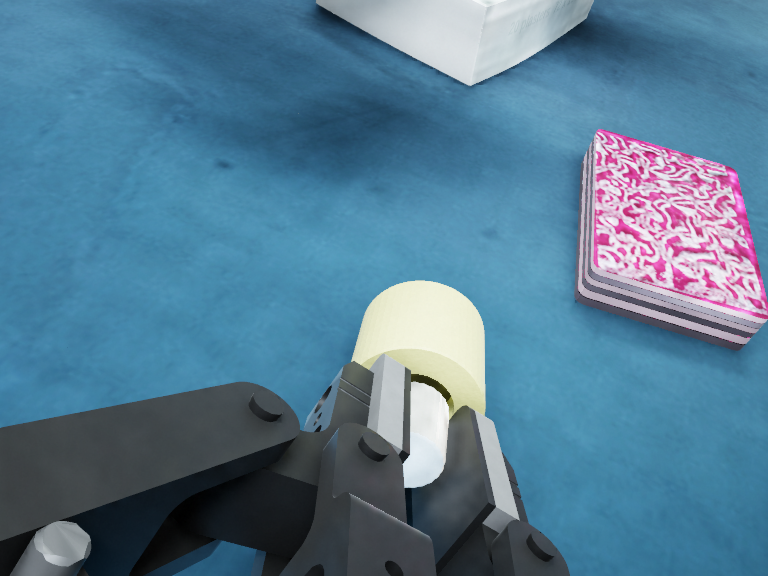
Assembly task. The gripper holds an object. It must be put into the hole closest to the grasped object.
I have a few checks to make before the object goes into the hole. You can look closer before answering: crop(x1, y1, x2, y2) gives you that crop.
crop(300, 310, 500, 510)
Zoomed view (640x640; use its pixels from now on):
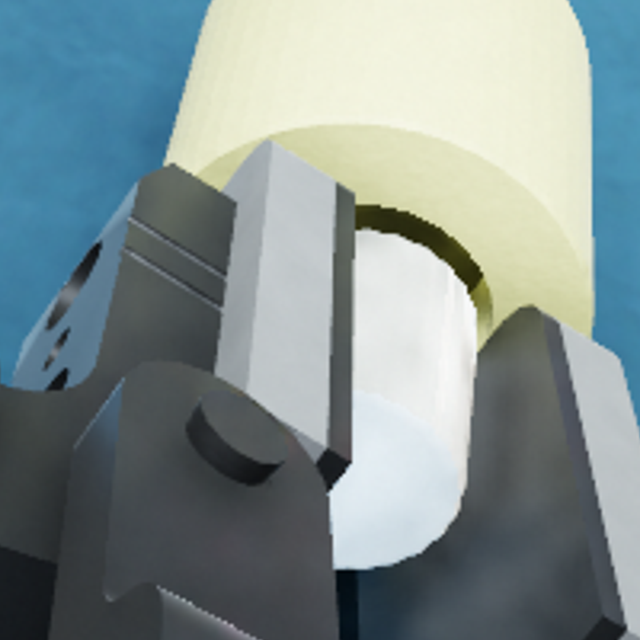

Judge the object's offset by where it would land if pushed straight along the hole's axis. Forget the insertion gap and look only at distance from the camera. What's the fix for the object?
Move it away from the camera.

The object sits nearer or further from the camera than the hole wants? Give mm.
Nearer, 3 mm.
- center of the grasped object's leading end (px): (363, 318)
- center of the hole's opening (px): (361, 310)
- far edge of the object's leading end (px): (352, 405)
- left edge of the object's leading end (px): (250, 302)
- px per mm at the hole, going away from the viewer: 10.9
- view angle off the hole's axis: 39°
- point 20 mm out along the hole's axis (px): (335, 508)
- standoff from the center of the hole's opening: 4 mm
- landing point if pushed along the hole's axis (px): (368, 281)
